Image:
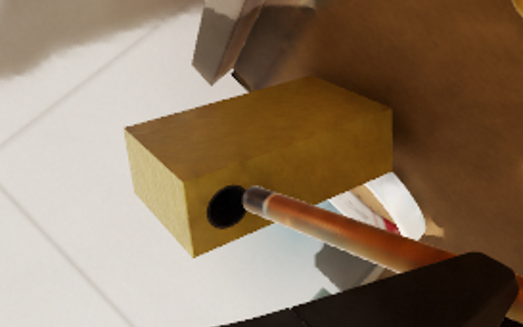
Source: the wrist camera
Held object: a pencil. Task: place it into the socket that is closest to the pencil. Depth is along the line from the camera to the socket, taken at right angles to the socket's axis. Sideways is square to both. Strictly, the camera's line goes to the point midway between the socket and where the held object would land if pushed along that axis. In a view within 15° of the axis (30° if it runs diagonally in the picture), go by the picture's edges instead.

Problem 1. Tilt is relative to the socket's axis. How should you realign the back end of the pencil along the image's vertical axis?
Tilt it down
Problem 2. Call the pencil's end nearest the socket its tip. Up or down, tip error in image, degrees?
Down 10°
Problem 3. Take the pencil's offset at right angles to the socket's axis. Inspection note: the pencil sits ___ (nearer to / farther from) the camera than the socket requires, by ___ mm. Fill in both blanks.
Nearer to, 7.7 mm
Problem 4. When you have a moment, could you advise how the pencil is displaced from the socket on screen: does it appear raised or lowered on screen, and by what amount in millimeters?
Raised, 6.2 mm
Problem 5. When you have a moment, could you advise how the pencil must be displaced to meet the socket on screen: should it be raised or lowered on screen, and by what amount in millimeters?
Lowered, 6.2 mm
